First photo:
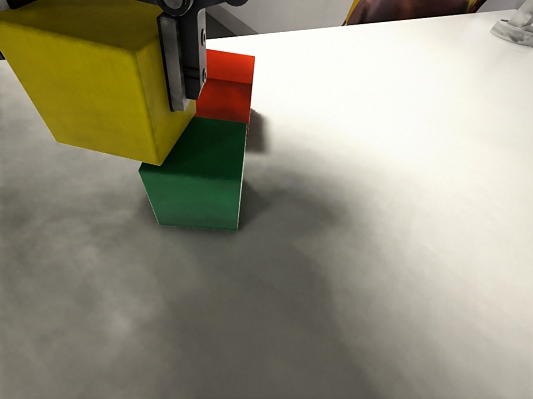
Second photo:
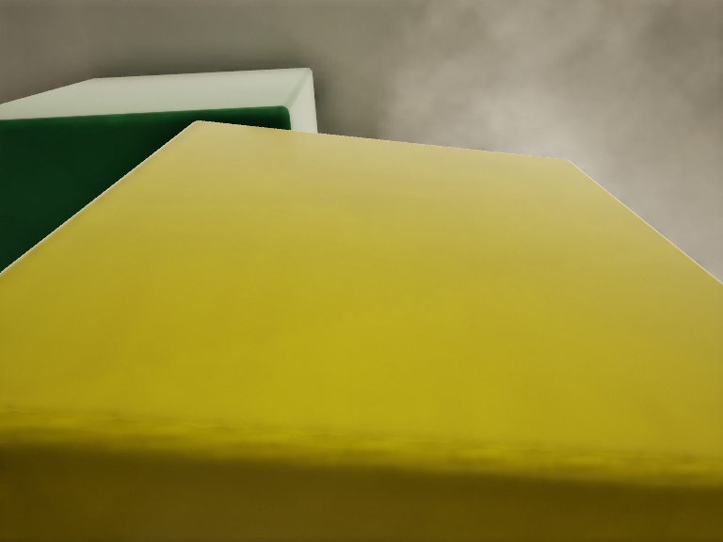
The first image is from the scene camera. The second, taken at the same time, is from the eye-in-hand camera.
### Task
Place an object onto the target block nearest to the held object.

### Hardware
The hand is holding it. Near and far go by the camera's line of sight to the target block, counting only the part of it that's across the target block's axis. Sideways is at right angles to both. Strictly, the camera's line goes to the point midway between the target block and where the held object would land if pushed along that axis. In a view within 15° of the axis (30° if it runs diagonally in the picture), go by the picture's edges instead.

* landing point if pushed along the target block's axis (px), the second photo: (364, 285)
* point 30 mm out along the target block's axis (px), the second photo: (45, 418)
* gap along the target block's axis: 4 mm
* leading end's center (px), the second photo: (365, 297)
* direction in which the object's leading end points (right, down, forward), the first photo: [-0.16, 0.63, 0.76]
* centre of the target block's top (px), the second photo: (150, 276)
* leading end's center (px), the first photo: (135, 125)
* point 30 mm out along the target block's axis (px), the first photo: (194, 90)
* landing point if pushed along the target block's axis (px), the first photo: (137, 131)
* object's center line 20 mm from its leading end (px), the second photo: (366, 389)
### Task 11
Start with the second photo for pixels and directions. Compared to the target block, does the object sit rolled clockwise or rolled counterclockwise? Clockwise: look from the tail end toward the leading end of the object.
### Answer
clockwise
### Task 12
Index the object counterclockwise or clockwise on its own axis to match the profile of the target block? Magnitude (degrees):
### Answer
9° counterclockwise
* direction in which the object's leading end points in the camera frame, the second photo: [0.00, -0.50, 0.87]
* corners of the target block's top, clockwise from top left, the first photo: (164, 111), (247, 121), (241, 181), (136, 170)
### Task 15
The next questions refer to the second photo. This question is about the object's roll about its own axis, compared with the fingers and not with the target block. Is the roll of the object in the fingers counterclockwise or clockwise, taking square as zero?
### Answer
clockwise
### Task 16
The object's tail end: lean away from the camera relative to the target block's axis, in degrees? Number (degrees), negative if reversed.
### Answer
2
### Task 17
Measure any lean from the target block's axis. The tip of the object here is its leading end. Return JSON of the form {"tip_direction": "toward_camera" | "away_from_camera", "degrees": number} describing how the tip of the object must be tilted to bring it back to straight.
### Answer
{"tip_direction": "away_from_camera", "degrees": 2}
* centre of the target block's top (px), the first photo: (199, 143)
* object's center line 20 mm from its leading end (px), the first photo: (124, 89)
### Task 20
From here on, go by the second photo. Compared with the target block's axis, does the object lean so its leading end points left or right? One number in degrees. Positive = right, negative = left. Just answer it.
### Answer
1
